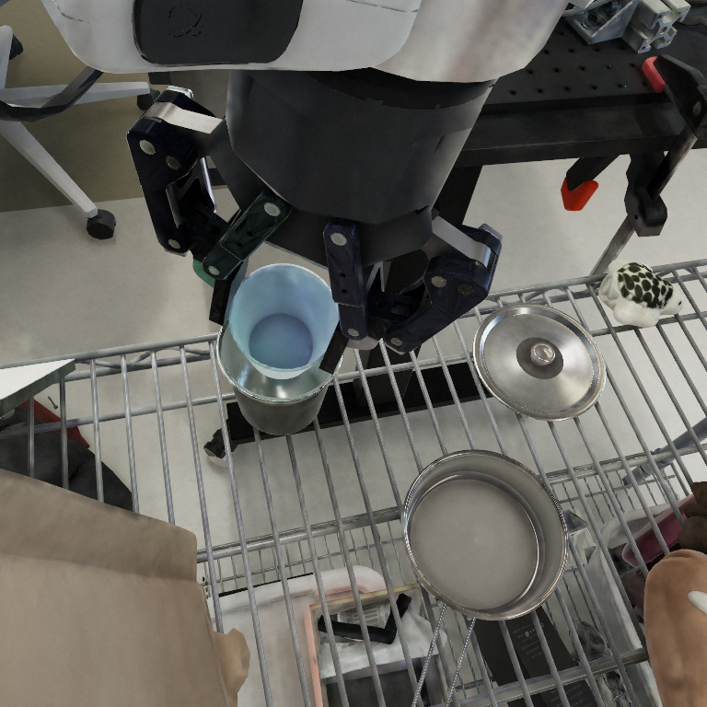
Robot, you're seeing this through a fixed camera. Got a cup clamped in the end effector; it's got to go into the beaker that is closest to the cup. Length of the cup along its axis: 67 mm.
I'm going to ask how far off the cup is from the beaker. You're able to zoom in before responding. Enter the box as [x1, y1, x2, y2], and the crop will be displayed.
[100, 180, 390, 470]
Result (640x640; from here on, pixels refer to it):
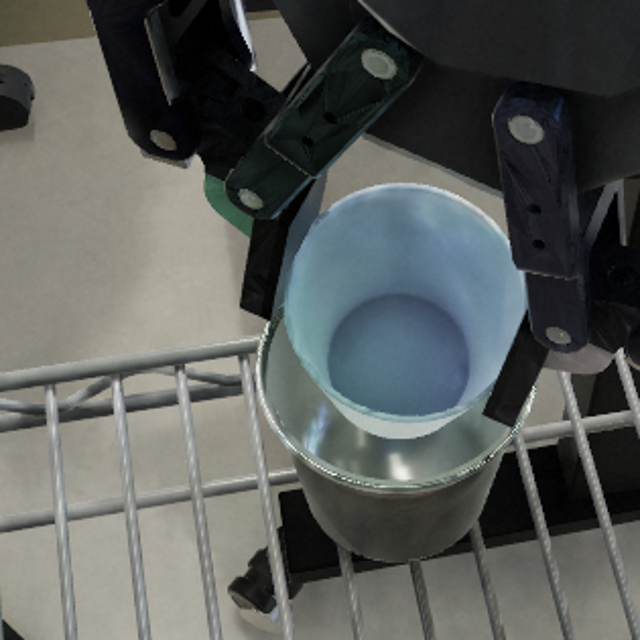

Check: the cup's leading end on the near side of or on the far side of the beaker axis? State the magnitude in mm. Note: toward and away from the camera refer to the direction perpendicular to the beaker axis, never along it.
near side, 4.9 mm

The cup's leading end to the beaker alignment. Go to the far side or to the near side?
far side

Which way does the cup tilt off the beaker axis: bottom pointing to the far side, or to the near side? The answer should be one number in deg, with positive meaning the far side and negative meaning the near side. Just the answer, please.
18

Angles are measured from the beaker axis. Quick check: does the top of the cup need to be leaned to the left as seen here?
Yes.

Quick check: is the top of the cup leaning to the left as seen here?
No.

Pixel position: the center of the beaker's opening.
[398, 363]

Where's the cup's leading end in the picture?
[398, 364]

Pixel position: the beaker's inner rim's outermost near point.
[397, 485]

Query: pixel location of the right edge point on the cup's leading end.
[475, 365]

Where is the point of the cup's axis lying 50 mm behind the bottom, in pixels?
[406, 314]

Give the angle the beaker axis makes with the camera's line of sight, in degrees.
31 degrees

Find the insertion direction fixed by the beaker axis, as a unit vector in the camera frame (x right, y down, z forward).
[-0.10, 0.50, 0.86]

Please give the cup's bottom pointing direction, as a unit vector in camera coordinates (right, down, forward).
[-0.14, 0.21, 0.97]

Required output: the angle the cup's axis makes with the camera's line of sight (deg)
13 degrees

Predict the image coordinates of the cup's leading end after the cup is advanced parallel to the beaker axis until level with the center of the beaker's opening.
[398, 379]

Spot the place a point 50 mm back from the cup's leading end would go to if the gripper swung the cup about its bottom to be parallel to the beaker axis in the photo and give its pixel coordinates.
[399, 251]

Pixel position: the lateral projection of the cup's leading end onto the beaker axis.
[398, 348]

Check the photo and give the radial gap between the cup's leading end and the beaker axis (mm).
4.9 mm
